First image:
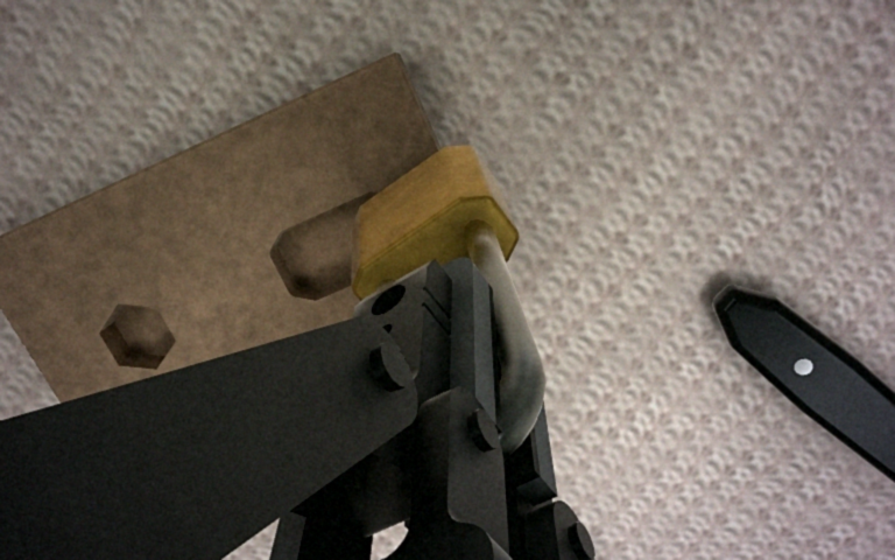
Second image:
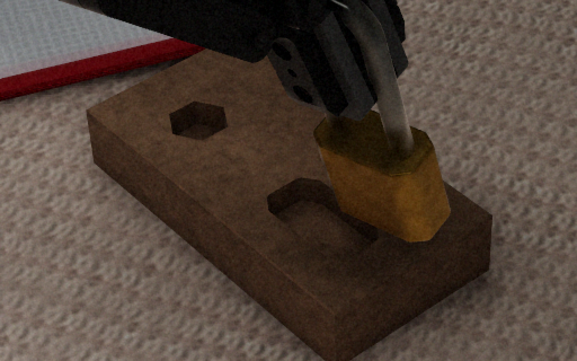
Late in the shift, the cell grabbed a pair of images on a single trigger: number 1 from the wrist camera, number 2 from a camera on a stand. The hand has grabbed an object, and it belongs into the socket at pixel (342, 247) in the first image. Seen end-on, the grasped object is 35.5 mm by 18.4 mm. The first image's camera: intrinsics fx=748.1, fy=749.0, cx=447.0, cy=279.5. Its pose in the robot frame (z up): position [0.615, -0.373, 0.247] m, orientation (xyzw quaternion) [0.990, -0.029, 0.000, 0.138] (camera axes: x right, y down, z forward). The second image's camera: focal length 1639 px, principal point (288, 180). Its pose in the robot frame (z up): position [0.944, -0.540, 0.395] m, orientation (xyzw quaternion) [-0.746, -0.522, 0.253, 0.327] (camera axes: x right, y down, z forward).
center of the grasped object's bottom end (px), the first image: (423, 203)
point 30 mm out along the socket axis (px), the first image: (326, 276)
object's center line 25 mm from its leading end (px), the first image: (432, 250)
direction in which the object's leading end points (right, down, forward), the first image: [-0.10, -0.49, 0.87]
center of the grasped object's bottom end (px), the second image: (392, 206)
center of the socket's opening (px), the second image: (322, 216)
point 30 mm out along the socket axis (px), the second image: (319, 143)
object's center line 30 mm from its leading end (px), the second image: (373, 141)
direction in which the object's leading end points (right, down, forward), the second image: [0.23, 0.62, 0.75]
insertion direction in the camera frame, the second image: [0.04, 0.75, 0.66]
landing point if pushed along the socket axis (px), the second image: (392, 254)
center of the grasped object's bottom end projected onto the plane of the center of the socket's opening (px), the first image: (425, 190)

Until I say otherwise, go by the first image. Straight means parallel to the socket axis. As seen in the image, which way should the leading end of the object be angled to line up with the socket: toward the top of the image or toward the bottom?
bottom

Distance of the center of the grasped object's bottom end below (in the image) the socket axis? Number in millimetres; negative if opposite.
-15

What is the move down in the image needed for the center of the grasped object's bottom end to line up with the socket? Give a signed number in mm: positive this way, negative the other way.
15

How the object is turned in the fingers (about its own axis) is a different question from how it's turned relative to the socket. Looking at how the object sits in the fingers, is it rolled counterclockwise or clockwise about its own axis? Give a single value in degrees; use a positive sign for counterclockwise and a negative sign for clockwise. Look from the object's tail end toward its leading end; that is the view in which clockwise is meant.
1

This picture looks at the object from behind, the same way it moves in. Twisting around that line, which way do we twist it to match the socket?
Clockwise.

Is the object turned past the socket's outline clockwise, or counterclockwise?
counterclockwise

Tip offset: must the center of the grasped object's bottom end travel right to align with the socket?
no

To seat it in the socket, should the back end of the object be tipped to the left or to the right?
left

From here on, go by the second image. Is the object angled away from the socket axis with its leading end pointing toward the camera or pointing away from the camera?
away
